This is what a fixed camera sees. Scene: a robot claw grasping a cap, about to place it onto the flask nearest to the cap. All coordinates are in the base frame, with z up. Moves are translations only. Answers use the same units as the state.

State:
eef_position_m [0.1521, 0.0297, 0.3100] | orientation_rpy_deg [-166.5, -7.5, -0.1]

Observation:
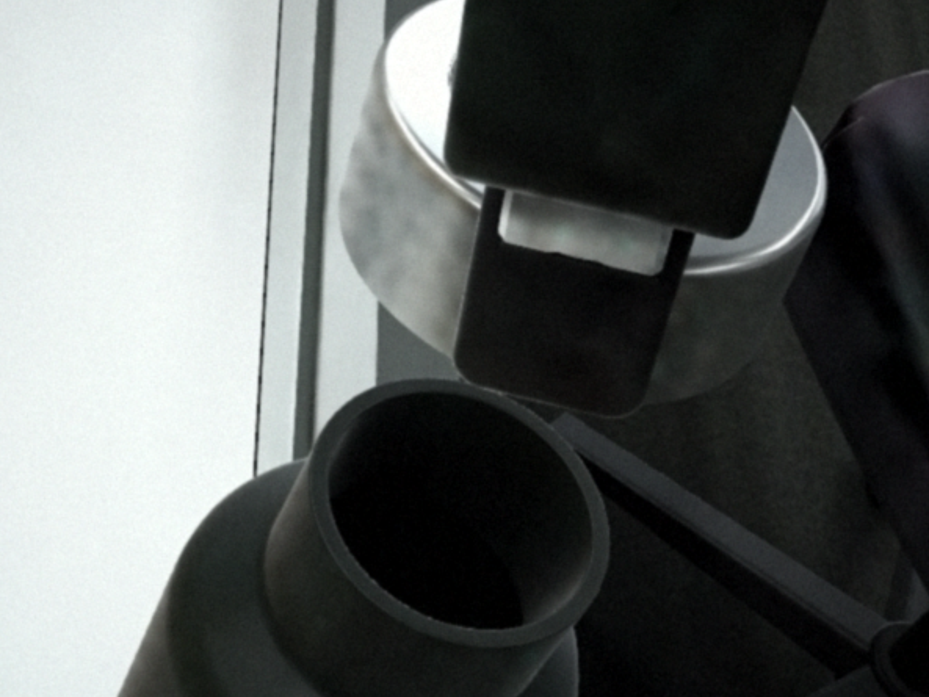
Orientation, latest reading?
[-166.5, -7.5, -0.1]

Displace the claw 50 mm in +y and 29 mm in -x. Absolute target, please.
[0.1231, 0.0797, 0.3100]
